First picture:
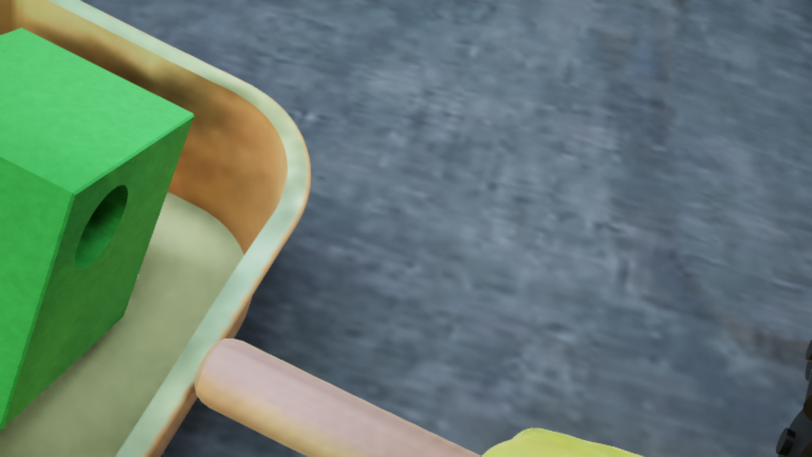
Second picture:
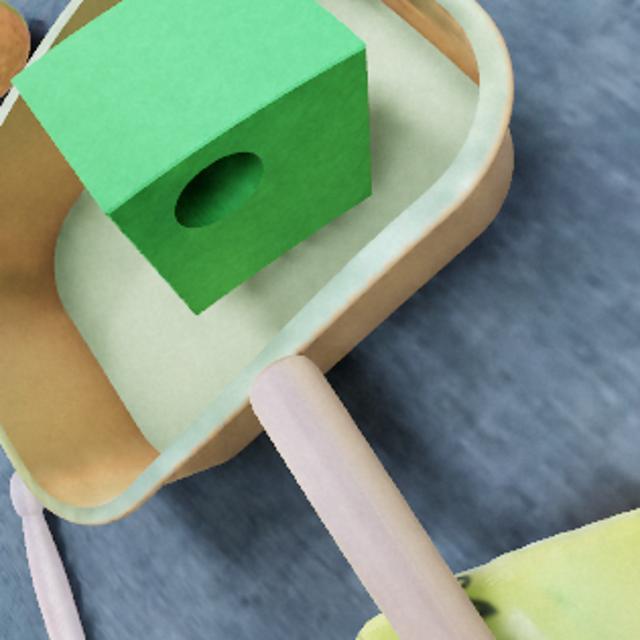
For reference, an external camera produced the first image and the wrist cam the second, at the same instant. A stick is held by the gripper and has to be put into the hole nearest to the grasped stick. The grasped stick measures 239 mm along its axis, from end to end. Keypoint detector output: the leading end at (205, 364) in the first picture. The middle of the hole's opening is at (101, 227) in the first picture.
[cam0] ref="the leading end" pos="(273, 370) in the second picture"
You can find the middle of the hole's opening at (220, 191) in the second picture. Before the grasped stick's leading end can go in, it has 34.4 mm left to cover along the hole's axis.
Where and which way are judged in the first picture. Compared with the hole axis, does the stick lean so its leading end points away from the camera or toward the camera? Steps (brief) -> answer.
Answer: If it were straight, the stick would be seen about 81° from end-on
It's seen about 78° from end-on
Its tail end leans 81 - 78 = 3° toward the camera, so its leading end points away from the camera
Answer: away

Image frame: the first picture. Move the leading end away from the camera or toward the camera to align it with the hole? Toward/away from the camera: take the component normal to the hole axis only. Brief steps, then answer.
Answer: The first picture: leading end at (205, 364), hole at (101, 227)
The second picture: leading end at (273, 370), hole at (220, 191)
Let g be the gap along the axis, d the offset away from the first picture's camera, and s the offset downward in the first picture
s ≈ 15.6 mm
In the first picture it looks 31.4 mm out along the axis: 0.96 g + 0.29 d - 0.01 s = 31.4
In the second picture it looks -13.9 mm across the axis (right is positive): 0.75 d - 0.66 s = -13.9
Solving: g = 34.3 mm, d = -4.8 mm
Answer: away

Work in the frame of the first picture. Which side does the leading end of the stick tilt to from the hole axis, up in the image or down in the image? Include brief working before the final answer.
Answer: Leading end at (205, 364)
30 mm back along its center line: (336, 426)
If it were straight, that would be at (334, 430)
The difference has a component of 4.6 px up in the image
At about 4.97 px/mm, that's 4.6 / 4.97 = 0.9 mm
Its tail end leans asin(0.9 / 30) = 2° that way, so its leading end points down in the image
Answer: down
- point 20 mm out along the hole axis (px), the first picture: (184, 269)
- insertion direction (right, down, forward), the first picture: [-0.89, -0.45, 0.05]
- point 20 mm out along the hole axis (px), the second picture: (276, 260)
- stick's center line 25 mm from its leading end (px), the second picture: (344, 474)
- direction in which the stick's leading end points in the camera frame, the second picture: [-0.54, -0.82, 0.17]
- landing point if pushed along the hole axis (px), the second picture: (182, 248)
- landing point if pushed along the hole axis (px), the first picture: (59, 289)
